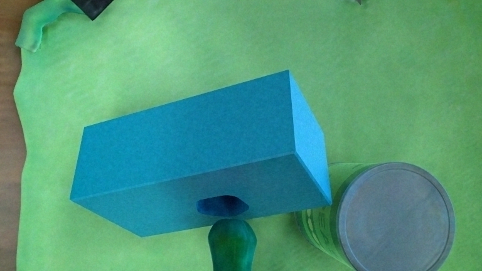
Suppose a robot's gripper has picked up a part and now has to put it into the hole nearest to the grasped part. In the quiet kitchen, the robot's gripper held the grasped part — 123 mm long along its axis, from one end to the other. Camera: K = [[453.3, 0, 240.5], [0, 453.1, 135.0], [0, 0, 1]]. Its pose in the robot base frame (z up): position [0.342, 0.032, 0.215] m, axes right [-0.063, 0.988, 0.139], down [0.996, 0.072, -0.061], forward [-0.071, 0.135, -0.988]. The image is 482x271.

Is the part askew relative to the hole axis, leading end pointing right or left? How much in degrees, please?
0°

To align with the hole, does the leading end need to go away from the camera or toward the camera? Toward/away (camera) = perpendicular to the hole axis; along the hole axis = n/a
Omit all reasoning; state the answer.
Toward

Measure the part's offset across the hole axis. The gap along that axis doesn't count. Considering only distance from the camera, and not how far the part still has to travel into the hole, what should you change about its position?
Move it closer to the camera

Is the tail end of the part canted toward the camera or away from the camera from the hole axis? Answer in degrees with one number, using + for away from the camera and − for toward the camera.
12

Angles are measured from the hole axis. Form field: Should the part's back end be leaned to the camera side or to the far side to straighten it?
The back end should be leaned 12° to the camera side.

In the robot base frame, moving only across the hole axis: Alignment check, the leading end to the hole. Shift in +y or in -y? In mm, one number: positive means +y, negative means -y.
-4.2

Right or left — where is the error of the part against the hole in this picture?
Right

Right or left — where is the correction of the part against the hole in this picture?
Left

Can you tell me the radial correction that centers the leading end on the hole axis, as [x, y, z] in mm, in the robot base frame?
[-2.9, -4.2, 5.4]

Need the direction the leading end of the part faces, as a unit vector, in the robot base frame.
[-0.96, -0.02, -0.27]

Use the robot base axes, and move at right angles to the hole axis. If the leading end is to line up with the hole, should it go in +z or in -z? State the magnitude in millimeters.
+z, 5.4 mm

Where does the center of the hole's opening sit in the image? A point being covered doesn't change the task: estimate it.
(222, 206)

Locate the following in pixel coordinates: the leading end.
(231, 219)

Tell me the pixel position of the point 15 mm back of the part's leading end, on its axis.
(231, 262)

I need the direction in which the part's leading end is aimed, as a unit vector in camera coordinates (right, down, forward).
[0.00, -0.94, 0.34]

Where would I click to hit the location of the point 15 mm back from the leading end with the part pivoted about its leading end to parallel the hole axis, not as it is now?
(231, 260)

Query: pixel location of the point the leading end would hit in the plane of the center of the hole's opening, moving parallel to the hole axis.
(231, 213)
